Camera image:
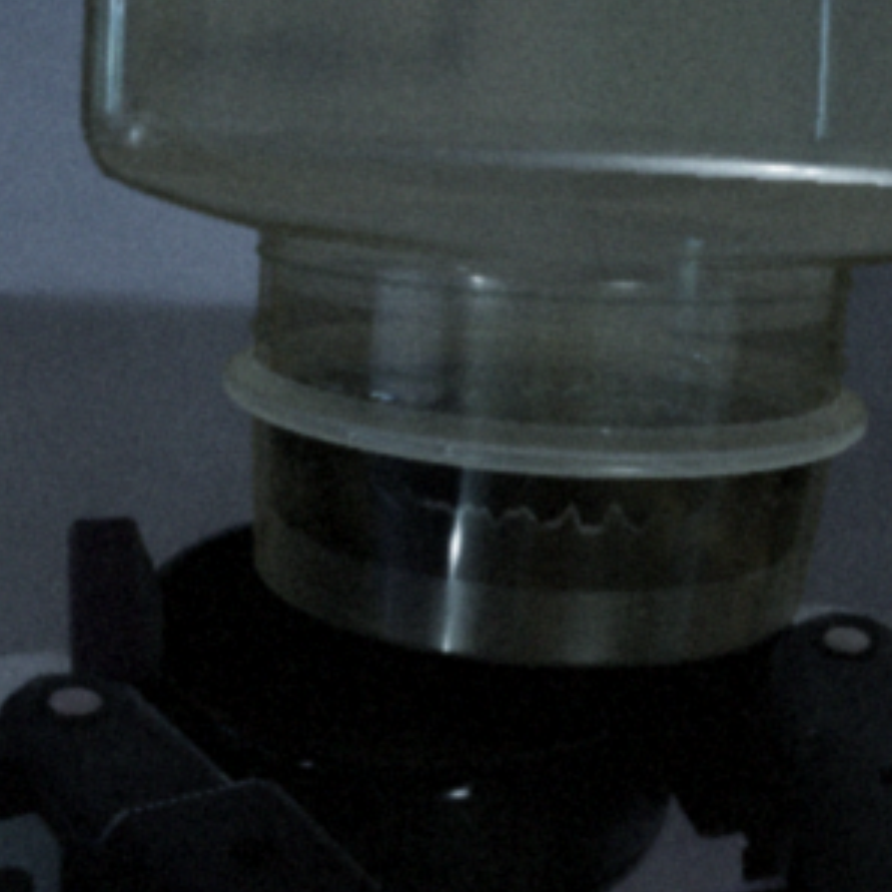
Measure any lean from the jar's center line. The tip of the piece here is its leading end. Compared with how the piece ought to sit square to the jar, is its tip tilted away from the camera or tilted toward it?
Toward it
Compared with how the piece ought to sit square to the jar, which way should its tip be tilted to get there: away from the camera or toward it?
Away from the camera
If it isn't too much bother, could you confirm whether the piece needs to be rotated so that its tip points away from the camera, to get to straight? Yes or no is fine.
Yes
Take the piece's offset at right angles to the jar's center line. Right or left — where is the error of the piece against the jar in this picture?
Left
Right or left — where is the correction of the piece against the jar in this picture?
Right
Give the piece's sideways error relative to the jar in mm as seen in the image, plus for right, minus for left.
-10.2 mm
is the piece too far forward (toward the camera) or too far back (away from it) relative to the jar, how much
too far back, 10.3 mm
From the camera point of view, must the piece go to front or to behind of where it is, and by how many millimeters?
To front, 10.3 mm
